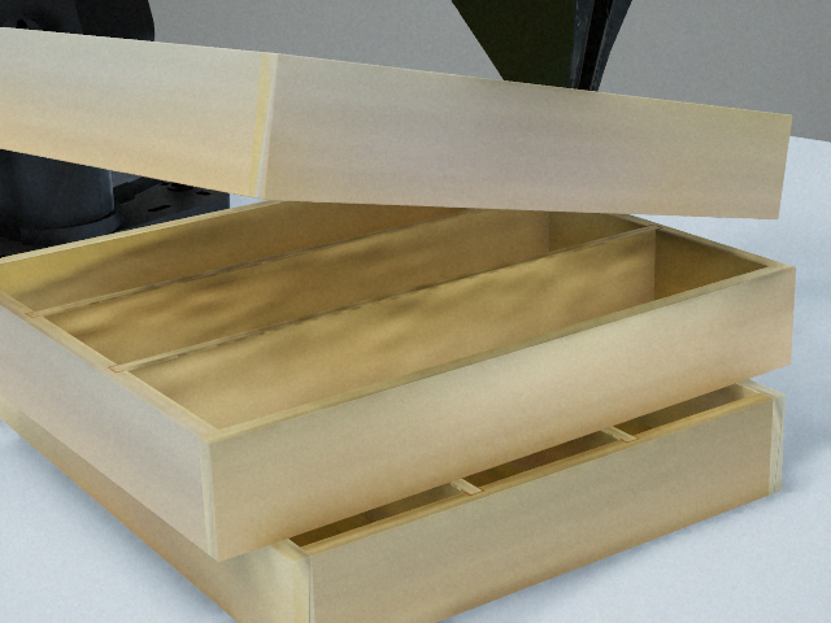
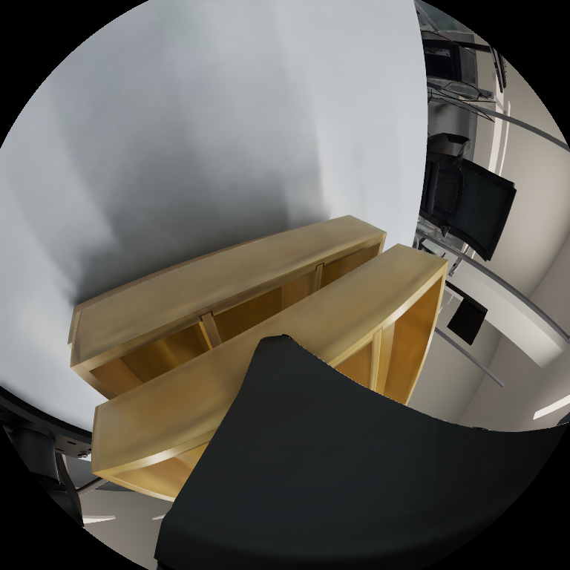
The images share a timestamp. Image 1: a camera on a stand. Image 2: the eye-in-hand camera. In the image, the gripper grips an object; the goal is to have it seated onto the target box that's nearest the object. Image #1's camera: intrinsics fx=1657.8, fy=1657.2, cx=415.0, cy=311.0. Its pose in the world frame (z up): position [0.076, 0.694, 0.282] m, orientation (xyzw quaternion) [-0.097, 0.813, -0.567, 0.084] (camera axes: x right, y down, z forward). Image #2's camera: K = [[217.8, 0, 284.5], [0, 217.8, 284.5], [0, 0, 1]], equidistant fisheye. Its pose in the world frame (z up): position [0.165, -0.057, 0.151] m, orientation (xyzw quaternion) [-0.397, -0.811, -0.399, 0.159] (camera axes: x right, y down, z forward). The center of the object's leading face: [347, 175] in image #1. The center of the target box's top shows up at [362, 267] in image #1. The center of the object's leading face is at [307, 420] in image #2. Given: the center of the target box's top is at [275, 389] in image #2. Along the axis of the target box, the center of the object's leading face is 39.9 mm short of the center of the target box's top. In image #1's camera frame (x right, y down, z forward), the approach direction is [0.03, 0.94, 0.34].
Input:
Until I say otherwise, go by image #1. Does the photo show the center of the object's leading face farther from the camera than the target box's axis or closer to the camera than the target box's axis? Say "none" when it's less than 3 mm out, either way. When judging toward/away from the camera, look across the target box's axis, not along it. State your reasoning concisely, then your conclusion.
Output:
Image #1: leading end at [347, 175], target box at [362, 267]
Image #2: leading end at [307, 420], target box at [275, 389]
Let g be the gap along the axis, d the offset away from image #1's camera, and s the offset to the right in image #1
s ≈ -4.4 mm
In image #1 it looks 34.5 mm out along the axis: 0.95 g + 0.32 d = 34.5
In image #2 it looks 4.3 mm across the axis (right is positive): -0.7 d + 0.71 s = 4.3
Solving: g = 39.9 mm, d = -10.6 mm
So: Closer

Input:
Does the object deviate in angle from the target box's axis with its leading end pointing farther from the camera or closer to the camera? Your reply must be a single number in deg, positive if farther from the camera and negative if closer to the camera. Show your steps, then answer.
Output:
If it were straight, the object would be seen about 75° from end-on
It's seen about 87° from end-on
Its rear end leans 87 - 75 = 12° farther from the camera, so its leading end points closer to the camera
So: -12

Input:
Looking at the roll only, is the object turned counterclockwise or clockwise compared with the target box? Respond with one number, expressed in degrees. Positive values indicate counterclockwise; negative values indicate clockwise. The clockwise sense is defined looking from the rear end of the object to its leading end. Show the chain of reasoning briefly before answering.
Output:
Across its leading end, its midline runs from [53, 159] to [567, 187]
Matched to the target box, that would run from [26, 153] to [597, 192]
So it's rolled about 8° counterclockwise
So: 8

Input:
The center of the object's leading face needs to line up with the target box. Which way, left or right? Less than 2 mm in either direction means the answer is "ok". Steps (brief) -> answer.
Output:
Leading end at [347, 175], target box at [362, 267]
Gap along the axis ≈ 39.9 mm
Pushed straight on, it lands at [351, 277]
Its miss has a component of 11.5 px left
Scale that way ≈ 2.62 px/mm
Offset = 11.5 / 2.62 = 4.4 mm
So: Right

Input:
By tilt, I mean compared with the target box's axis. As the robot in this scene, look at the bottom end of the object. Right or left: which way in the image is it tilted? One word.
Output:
left

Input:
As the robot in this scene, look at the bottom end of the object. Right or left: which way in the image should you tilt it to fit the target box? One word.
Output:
right
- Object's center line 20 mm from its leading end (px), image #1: [352, 121]
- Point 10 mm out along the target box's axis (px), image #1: [361, 243]
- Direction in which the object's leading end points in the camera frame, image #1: [-0.11, 0.99, 0.13]
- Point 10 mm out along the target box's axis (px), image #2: [282, 397]
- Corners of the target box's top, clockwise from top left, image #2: [68, 367], [387, 231], [334, 383], [213, 457]
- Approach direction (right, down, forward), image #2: [-0.57, -0.52, 0.63]
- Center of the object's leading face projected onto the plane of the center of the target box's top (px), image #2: [281, 389]
